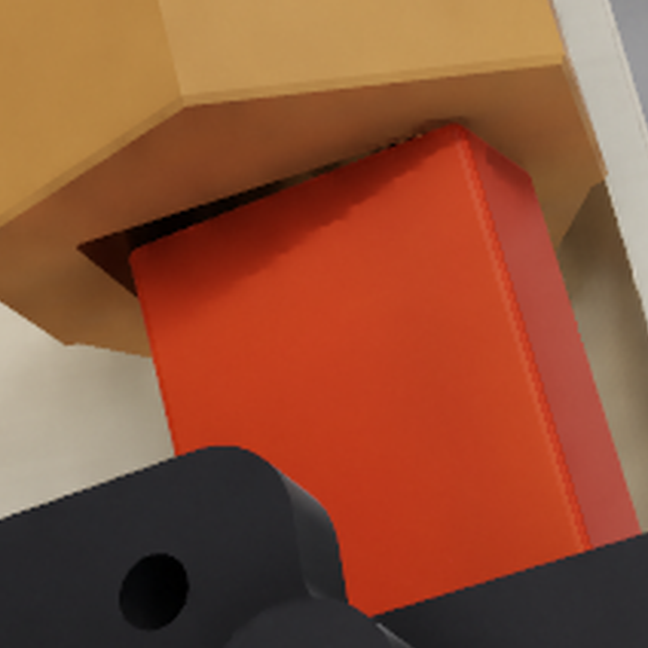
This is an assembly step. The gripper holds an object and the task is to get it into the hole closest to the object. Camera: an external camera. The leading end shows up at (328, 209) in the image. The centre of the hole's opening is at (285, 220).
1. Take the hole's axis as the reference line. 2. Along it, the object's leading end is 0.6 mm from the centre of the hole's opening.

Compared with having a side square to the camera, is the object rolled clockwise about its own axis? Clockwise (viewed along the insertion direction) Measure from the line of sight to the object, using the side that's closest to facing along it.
No
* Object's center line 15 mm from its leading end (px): (379, 395)
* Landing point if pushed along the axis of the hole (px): (326, 202)

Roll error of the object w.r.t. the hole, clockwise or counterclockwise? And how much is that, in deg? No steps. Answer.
Counterclockwise, 11°

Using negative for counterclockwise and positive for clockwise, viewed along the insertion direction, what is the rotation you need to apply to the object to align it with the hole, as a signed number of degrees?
+11°
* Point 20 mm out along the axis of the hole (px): (350, 469)

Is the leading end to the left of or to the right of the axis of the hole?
Right

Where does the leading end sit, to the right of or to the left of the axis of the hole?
Right
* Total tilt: 1°
